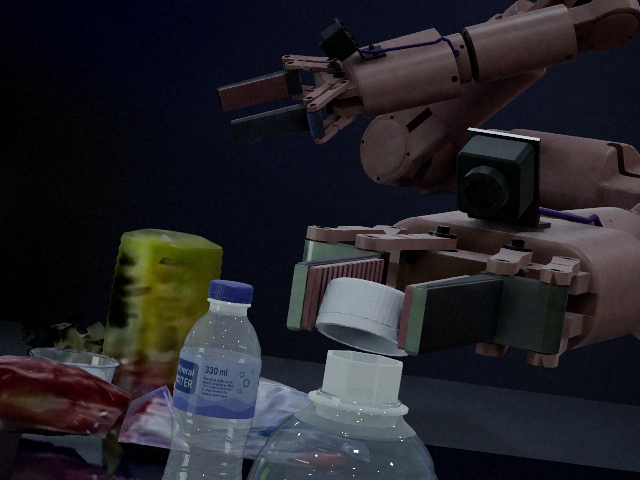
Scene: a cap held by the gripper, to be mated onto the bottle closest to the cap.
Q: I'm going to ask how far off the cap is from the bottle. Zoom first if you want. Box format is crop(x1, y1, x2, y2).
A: crop(280, 240, 440, 400)
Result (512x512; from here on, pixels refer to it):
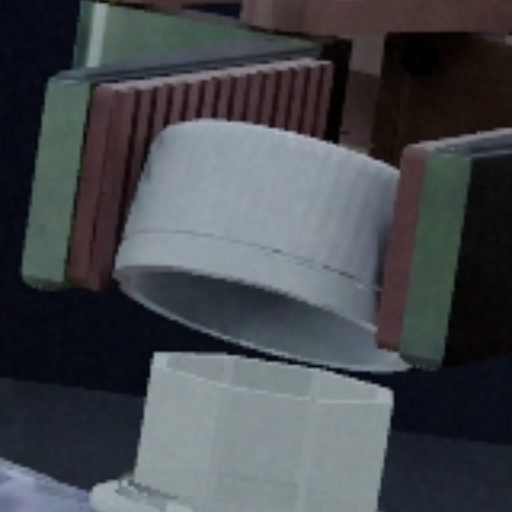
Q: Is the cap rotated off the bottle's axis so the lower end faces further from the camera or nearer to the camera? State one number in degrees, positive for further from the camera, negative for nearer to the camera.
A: -19
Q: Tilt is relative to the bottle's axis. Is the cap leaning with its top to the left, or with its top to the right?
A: Top to the right
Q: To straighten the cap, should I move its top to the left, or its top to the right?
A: Top to the left
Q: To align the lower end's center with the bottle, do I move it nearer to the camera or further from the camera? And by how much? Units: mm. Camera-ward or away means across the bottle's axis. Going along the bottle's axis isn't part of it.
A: Can't tell exactly from this view: somewhere between 1.0 mm nearer and 9.0 mm further. I'd look again from closer, or from another side.
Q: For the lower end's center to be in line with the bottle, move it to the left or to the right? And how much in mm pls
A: 1.7 mm right
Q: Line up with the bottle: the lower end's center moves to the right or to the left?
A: Right
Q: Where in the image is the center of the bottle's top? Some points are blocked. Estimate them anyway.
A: x=272, y=378
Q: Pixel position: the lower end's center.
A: x=263, y=318
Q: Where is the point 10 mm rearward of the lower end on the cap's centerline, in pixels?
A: x=292, y=220
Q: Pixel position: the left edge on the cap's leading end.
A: x=111, y=275
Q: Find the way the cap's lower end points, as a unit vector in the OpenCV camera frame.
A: [-0.28, 0.93, -0.25]
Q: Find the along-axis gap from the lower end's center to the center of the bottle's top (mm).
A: 6.0
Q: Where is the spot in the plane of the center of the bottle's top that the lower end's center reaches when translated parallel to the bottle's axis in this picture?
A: x=254, y=380
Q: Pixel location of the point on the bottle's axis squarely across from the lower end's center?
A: x=282, y=316
